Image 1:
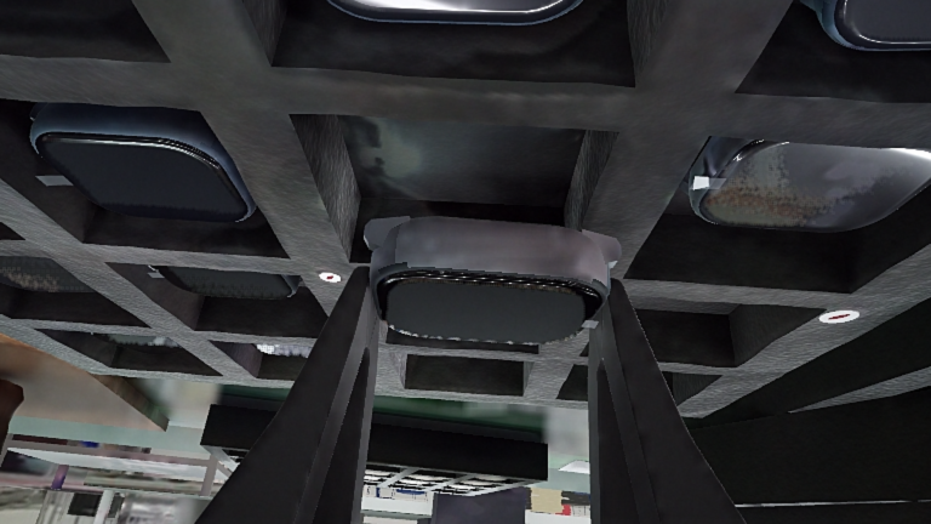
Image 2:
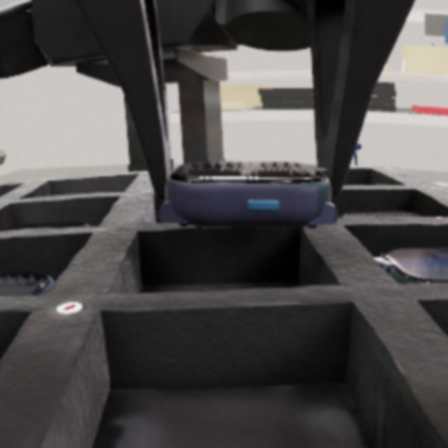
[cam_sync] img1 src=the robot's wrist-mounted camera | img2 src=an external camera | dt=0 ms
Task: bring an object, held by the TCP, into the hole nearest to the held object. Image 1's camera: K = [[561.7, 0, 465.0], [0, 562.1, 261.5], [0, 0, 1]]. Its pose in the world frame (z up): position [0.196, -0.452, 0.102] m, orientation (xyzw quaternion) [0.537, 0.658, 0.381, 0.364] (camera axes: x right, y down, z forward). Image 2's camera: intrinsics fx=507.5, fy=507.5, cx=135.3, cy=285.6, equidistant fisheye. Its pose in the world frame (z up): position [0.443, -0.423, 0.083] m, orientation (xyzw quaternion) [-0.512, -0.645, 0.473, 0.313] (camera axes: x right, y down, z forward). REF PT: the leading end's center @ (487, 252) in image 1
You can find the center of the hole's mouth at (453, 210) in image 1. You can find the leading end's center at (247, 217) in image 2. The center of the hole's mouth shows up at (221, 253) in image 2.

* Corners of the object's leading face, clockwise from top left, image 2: (186, 205), (306, 206), (321, 233), (174, 231)
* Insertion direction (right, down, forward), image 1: [0.07, -0.89, 0.44]
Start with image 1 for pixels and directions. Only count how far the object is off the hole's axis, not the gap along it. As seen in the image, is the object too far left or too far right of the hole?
Too far right
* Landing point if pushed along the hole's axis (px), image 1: (490, 209)
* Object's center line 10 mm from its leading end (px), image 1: (485, 296)
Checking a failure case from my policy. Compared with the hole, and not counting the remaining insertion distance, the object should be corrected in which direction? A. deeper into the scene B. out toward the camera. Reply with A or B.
A
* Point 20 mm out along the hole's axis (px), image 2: (219, 186)
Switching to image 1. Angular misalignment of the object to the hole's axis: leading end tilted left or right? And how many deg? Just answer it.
Left, 1 degree
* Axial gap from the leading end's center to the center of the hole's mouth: 10 mm
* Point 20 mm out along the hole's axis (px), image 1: (446, 293)
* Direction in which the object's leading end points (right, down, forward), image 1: [0.05, -0.90, 0.44]
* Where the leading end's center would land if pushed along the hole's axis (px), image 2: (248, 251)
